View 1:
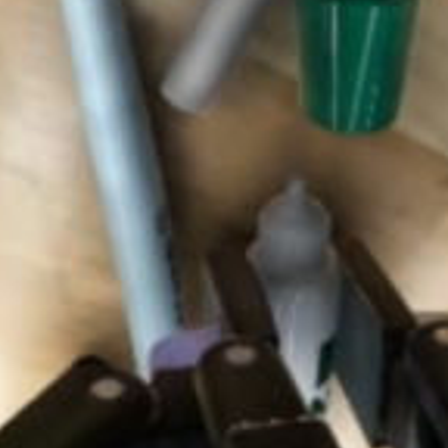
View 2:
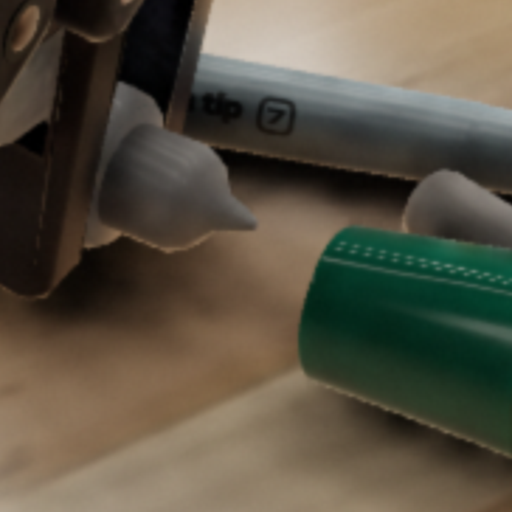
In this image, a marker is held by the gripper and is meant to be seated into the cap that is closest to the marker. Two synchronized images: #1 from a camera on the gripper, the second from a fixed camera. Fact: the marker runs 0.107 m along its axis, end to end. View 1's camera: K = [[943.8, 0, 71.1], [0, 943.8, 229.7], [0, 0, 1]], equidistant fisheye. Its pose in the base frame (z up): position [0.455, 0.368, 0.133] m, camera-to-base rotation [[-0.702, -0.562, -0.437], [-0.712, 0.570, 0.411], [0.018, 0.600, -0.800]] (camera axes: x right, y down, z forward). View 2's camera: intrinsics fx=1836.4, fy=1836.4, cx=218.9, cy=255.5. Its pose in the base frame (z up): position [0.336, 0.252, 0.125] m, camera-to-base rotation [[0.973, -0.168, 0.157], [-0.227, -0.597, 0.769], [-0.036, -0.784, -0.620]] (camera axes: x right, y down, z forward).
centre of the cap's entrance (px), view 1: x=349, y=109
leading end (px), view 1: x=297, y=176
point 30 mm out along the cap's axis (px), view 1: x=334, y=260
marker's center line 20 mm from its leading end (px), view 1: x=289, y=281
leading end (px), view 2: x=256, y=226
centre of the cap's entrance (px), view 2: x=330, y=301
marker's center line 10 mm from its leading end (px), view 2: x=172, y=190
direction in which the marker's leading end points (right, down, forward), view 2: [0.87, 0.38, -0.31]
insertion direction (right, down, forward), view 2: [0.89, 0.26, -0.37]
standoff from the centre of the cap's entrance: 12 mm
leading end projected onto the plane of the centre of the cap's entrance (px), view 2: x=362, y=255
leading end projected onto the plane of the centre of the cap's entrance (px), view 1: x=301, y=112

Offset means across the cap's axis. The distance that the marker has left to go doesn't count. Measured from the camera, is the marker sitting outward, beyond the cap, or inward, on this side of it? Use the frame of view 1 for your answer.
Inward

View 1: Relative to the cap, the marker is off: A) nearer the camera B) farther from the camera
A

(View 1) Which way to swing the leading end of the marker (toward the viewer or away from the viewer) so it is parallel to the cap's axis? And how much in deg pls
toward, 8°

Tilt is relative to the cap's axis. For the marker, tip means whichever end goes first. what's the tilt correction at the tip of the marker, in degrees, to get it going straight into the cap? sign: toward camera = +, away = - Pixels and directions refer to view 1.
+8°

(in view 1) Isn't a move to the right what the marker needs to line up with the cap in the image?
Yes

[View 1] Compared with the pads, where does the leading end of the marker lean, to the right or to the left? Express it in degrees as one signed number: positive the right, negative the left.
1

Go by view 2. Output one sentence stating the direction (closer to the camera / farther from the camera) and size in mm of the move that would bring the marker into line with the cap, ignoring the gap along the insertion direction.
Move it 6 mm closer to the camera.

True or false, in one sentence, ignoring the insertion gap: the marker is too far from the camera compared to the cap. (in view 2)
True, it is too far from the camera.
